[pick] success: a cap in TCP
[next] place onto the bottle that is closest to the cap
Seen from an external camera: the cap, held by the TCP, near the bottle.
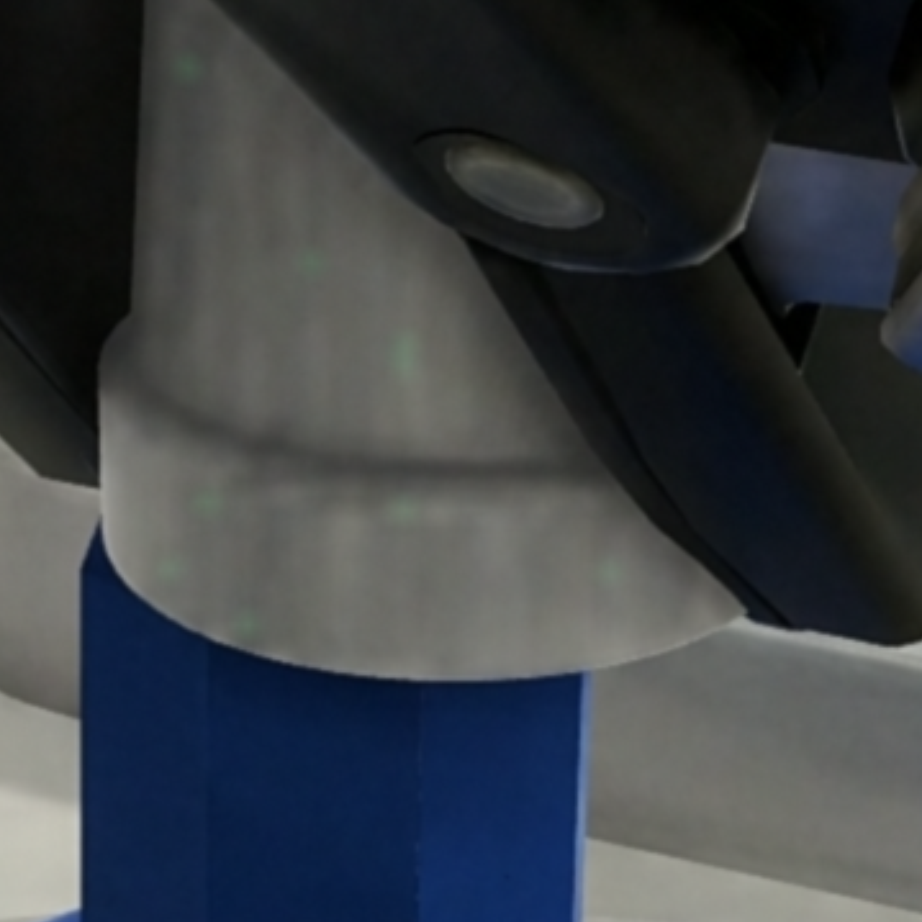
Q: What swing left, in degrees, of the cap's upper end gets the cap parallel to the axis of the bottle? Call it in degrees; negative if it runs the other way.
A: -1
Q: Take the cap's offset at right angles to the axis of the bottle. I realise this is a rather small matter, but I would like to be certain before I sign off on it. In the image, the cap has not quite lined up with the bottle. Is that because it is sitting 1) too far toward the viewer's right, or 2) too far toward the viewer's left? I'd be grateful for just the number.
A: 1
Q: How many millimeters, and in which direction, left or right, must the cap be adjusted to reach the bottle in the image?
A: 4 mm, left
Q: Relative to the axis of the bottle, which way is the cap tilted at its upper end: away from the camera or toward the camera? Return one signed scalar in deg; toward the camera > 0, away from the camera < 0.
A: 1
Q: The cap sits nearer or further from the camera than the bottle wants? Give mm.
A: Nearer, 7 mm.
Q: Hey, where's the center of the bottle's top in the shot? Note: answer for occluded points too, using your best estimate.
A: [344, 540]
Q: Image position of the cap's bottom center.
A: [453, 531]
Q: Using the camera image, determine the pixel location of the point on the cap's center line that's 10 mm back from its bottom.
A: [455, 275]
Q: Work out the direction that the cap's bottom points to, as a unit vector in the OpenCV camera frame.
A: [-0.02, 0.92, 0.39]
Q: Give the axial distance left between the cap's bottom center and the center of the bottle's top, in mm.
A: 3 mm
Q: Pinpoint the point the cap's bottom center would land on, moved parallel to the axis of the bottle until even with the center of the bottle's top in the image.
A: [451, 617]
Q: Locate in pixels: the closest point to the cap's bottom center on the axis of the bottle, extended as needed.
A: [345, 456]
